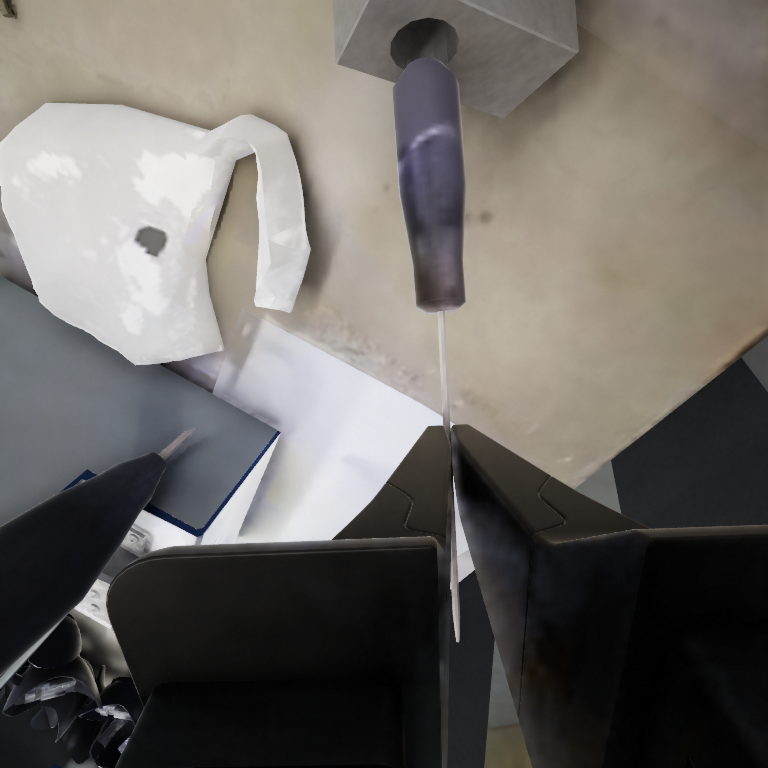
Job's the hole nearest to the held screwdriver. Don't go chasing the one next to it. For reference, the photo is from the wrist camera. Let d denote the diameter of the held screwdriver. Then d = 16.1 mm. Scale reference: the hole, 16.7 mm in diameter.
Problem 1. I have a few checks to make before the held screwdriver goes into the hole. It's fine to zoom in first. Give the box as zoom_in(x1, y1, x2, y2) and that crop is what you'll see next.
zoom_in(170, 0, 560, 390)
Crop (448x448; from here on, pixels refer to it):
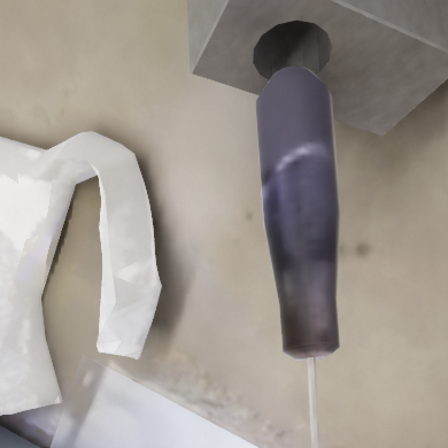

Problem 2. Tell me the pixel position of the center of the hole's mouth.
[292, 54]

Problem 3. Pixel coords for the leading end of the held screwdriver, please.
[291, 82]

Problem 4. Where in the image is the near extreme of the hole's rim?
[290, 20]

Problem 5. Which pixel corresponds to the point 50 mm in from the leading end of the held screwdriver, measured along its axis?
[308, 321]

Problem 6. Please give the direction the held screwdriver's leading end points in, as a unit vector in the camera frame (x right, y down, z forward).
[-0.07, -1.00, 0.01]

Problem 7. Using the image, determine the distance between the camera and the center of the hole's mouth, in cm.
13.7 cm

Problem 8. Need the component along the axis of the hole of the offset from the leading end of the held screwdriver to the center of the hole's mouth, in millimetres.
6 mm

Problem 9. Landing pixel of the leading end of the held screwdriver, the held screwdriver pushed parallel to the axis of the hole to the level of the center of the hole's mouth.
[290, 53]

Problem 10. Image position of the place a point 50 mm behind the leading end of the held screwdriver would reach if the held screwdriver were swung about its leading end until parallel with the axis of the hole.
[304, 318]

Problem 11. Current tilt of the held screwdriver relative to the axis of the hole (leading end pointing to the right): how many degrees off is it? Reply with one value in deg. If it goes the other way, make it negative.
-1

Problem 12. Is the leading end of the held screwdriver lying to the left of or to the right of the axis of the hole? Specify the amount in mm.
0 mm

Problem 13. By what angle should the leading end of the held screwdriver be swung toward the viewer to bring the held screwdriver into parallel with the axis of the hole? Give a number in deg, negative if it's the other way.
-3

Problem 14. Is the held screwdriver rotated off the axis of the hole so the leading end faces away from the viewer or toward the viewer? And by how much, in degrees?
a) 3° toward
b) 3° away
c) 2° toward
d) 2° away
a

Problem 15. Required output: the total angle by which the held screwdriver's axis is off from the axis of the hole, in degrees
3°
